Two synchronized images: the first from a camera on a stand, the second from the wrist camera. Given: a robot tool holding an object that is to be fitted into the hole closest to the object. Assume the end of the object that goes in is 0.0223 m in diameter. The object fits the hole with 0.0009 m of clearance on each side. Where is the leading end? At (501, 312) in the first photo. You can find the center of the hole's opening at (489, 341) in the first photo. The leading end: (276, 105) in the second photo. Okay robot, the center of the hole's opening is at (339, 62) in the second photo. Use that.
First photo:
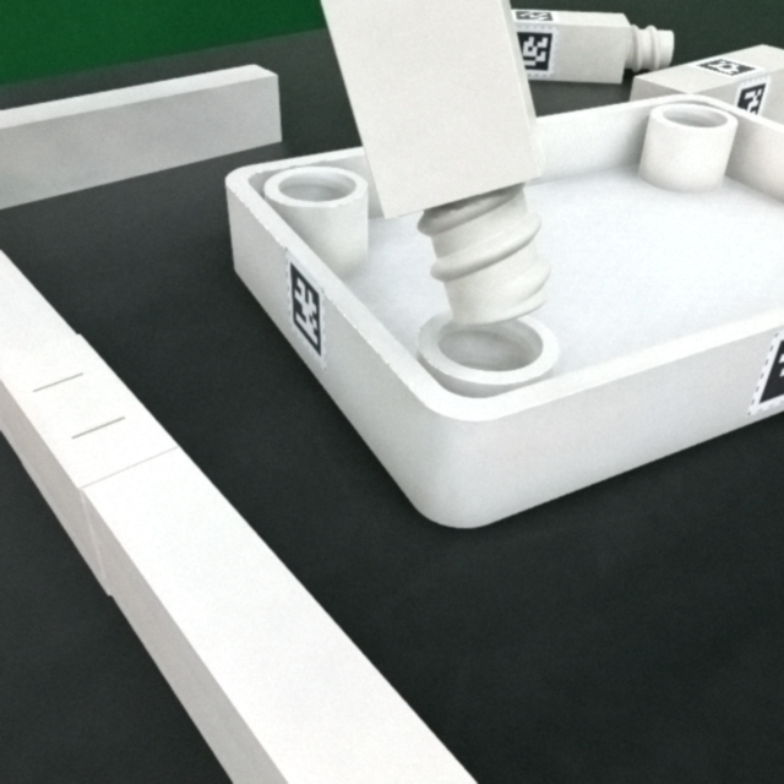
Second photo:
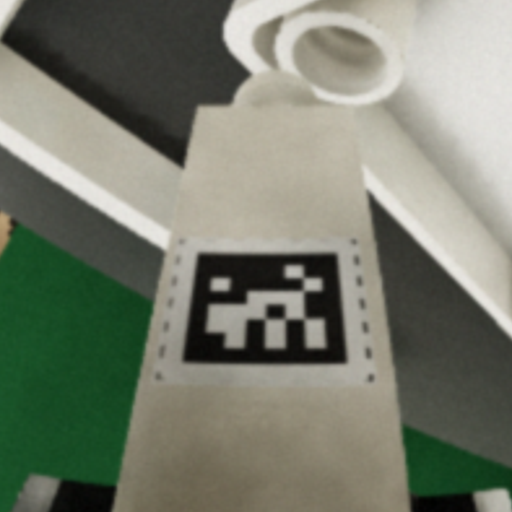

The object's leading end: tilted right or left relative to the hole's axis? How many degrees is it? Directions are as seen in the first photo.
20.2 degrees right

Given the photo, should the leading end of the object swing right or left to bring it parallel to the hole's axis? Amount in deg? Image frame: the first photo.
20.2 degrees left

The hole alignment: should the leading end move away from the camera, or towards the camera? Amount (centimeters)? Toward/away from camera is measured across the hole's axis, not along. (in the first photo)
1.20 cm away

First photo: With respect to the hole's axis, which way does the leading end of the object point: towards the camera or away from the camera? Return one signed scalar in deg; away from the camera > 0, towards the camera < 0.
-16.6

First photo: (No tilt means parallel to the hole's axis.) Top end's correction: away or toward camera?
toward
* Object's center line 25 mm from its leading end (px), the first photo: (471, 193)
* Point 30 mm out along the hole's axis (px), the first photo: (502, 221)
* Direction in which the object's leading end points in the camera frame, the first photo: [0.28, 0.92, 0.28]
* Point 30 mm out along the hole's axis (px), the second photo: (309, 159)
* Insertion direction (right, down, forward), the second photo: [0.31, -0.74, 0.60]
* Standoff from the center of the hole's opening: 1.52 cm
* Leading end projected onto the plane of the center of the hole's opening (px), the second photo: (292, 60)
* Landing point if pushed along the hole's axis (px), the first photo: (494, 371)

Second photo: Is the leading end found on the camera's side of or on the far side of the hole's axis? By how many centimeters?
0.46 cm to the far side
